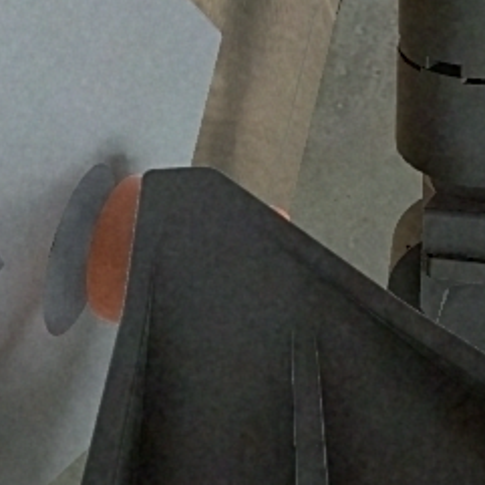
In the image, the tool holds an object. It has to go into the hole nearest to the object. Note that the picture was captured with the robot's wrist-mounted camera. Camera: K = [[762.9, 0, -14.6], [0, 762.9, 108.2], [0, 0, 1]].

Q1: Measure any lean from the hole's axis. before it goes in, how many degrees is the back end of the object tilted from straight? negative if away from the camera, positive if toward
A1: +8°
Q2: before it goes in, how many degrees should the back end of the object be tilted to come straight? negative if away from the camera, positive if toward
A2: -8°
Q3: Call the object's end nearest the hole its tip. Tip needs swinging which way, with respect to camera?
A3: Toward the camera.
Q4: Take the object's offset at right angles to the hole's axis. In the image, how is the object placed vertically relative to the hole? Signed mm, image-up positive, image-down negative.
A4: +2.6 mm
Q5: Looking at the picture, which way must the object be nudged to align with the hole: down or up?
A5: Down
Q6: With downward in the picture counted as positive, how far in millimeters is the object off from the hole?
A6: -2.6 mm
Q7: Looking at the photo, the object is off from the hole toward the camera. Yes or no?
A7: No
